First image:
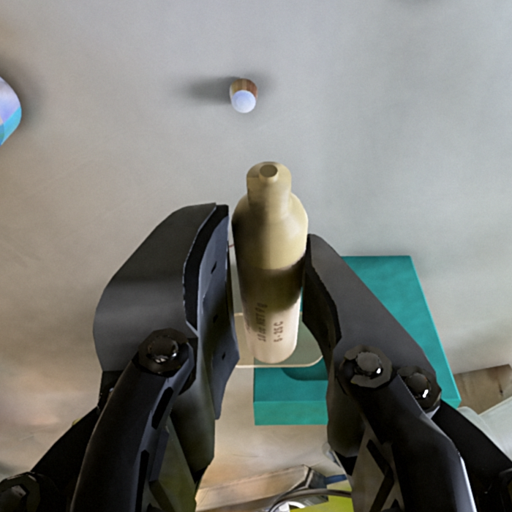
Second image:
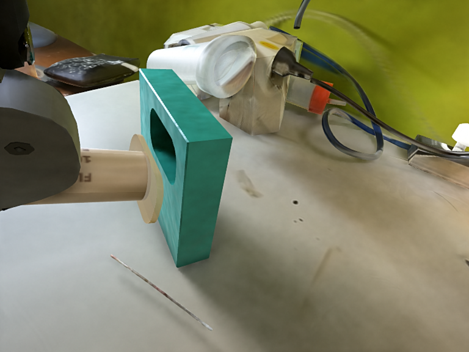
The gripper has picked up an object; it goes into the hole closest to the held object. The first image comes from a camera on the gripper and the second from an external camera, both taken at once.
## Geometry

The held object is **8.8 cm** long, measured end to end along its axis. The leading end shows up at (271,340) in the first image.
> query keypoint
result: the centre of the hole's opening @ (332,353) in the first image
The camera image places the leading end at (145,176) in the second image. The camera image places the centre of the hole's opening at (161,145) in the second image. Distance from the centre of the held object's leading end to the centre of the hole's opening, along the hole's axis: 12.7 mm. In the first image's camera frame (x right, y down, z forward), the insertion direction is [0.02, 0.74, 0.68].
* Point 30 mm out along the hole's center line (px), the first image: (339,303)
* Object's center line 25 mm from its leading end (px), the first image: (270,309)
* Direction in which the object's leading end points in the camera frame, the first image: [0.02, 0.58, 0.81]
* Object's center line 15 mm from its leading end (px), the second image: (102,175)
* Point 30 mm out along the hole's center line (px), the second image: (89,152)
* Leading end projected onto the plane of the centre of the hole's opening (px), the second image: (178,171)
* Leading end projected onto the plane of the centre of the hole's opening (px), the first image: (271,359)
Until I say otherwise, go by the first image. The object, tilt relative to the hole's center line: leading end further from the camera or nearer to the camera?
Further
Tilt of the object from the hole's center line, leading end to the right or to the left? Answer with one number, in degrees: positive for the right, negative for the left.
-1.4
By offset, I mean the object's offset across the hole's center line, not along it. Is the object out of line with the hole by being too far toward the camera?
Yes
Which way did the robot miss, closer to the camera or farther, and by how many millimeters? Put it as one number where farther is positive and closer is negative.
-5 mm
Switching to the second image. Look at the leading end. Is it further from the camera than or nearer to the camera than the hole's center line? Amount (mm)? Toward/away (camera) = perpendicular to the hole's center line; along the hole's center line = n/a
21 mm nearer
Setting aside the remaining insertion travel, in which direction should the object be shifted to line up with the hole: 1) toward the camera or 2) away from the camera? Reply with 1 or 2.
2
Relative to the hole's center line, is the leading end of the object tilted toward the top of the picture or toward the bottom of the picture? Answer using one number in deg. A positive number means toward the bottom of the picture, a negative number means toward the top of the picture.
9.7
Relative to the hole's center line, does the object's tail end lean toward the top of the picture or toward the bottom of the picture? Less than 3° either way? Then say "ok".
Up
